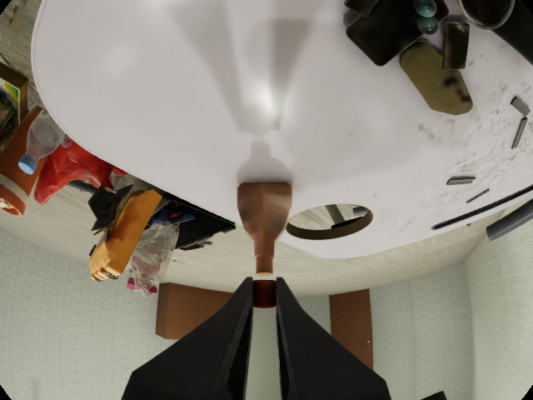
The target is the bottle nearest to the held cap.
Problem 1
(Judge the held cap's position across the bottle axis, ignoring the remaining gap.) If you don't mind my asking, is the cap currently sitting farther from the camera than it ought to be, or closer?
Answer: closer

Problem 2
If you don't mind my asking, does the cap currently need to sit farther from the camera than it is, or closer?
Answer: farther

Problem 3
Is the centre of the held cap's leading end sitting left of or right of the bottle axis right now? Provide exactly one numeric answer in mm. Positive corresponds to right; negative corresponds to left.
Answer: 0.0

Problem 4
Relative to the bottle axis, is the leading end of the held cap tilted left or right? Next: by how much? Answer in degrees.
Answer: 0 degrees

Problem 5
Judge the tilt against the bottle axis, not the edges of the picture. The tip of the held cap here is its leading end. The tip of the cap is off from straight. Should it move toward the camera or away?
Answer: away

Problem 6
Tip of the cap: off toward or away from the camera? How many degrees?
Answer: Toward, 12°
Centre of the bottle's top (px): (264, 274)
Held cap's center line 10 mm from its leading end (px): (264, 300)
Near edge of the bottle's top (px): (264, 272)
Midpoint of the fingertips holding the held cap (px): (264, 286)
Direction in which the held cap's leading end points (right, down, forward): [0.00, -0.95, 0.31]
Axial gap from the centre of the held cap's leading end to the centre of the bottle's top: 4.9 mm
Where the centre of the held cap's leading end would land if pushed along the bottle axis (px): (264, 270)
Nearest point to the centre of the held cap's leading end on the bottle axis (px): (264, 283)
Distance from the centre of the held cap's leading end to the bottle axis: 9.8 mm
